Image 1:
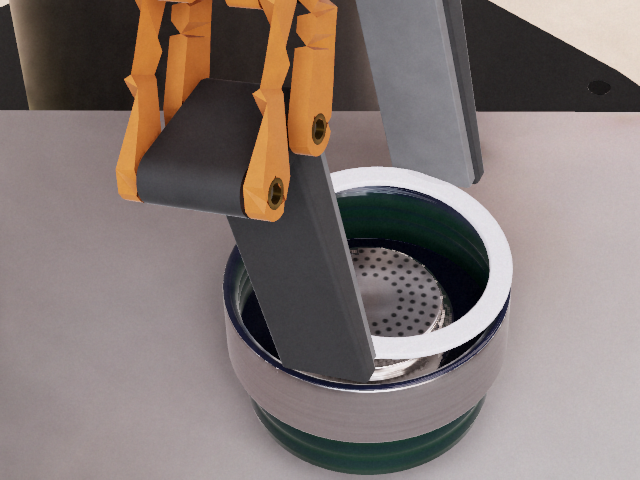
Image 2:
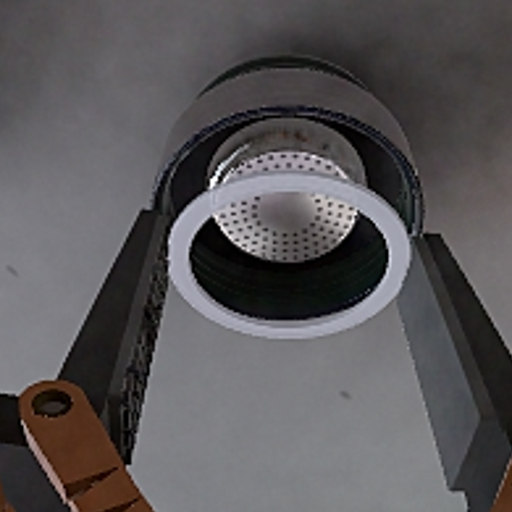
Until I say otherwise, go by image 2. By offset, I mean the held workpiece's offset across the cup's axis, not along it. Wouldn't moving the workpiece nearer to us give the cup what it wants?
Yes
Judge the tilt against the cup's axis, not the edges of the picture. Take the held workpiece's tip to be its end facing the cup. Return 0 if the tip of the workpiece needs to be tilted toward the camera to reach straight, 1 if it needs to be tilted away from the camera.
1
